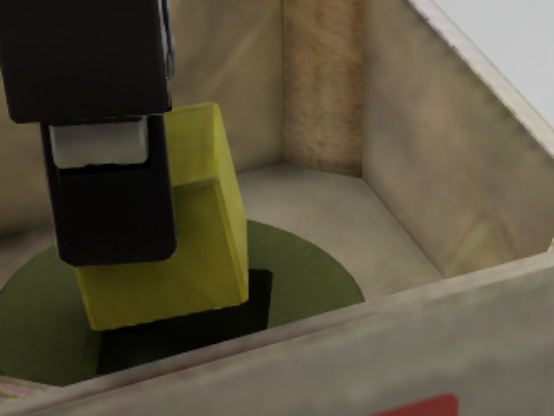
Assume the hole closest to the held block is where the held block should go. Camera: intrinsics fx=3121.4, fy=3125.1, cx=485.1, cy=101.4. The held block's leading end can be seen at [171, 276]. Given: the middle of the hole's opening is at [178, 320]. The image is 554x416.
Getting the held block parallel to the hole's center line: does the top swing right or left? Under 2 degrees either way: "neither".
Right
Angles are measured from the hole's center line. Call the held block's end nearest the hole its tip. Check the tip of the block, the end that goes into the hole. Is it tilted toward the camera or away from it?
Toward the camera
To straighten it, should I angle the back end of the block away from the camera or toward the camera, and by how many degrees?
Toward the camera, 3.8 degrees
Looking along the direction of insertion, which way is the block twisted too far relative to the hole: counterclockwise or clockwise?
counterclockwise
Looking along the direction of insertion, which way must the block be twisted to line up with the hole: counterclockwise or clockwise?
clockwise
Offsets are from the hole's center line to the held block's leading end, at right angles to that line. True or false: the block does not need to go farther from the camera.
True
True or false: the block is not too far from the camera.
False
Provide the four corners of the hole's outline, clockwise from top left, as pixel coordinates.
[99, 265], [273, 269], [261, 378], [78, 373]
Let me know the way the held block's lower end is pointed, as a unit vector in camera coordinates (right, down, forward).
[0.17, 0.85, 0.50]
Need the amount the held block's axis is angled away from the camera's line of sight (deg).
58.3 degrees
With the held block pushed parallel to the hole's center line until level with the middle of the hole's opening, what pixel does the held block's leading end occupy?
[172, 317]
